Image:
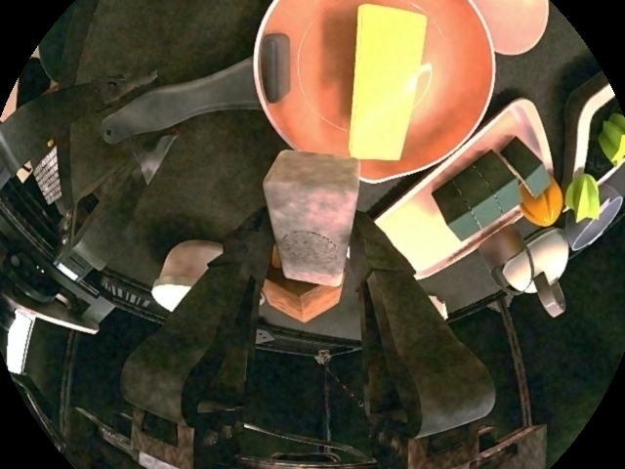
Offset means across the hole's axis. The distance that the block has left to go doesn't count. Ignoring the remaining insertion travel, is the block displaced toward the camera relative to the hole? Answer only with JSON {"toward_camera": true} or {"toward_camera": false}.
{"toward_camera": true}
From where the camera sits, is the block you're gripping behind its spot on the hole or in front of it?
In front
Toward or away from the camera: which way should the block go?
Away from the camera
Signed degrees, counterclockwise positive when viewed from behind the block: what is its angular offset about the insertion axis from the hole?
-13
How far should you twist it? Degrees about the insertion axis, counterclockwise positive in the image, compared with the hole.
+13
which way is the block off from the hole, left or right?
right
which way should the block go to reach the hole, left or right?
left
